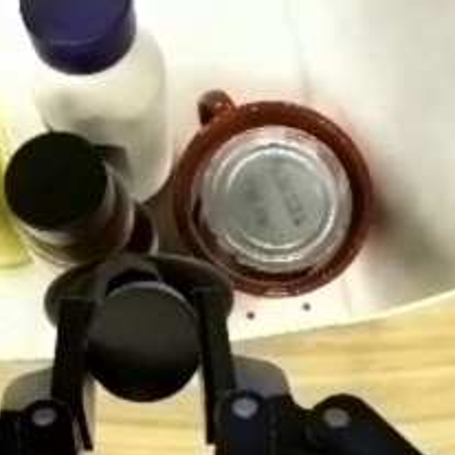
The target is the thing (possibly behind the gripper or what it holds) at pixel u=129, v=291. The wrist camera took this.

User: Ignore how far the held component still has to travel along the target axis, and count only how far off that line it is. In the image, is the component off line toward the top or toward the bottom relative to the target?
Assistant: Toward the bottom
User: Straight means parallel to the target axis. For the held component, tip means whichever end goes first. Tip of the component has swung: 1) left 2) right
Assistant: 1
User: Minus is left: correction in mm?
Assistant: -4.9 mm
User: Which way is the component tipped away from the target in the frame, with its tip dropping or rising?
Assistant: rising
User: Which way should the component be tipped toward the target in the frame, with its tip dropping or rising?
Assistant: dropping
